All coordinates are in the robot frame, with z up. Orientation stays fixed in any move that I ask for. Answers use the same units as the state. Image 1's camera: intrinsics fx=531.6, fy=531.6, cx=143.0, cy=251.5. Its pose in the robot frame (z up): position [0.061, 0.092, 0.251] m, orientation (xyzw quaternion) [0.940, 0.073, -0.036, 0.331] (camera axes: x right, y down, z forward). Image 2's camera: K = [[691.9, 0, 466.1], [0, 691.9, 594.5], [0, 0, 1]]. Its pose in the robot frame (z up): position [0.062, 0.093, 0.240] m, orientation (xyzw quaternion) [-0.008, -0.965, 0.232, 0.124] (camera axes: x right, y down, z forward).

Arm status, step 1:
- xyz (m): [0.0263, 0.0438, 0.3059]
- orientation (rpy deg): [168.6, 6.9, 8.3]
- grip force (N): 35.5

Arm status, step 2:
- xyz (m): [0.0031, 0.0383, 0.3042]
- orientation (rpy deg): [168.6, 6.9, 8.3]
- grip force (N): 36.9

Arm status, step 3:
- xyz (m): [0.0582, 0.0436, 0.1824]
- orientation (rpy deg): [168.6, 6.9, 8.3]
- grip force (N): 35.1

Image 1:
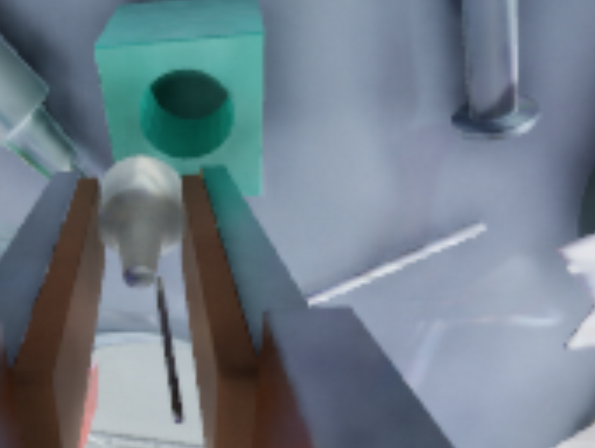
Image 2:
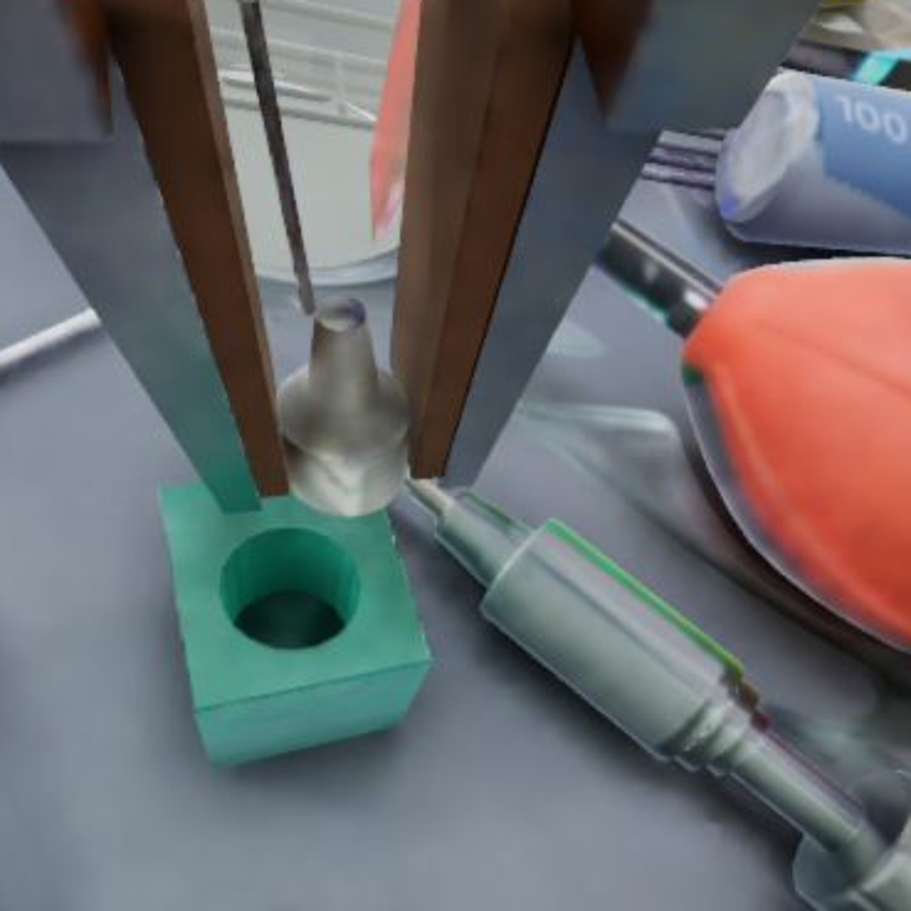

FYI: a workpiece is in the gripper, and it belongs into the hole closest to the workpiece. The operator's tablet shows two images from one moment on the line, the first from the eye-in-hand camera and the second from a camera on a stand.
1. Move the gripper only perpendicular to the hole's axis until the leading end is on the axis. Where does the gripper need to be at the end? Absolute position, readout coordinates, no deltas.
[0.0633, 0.0506, 0.1824]
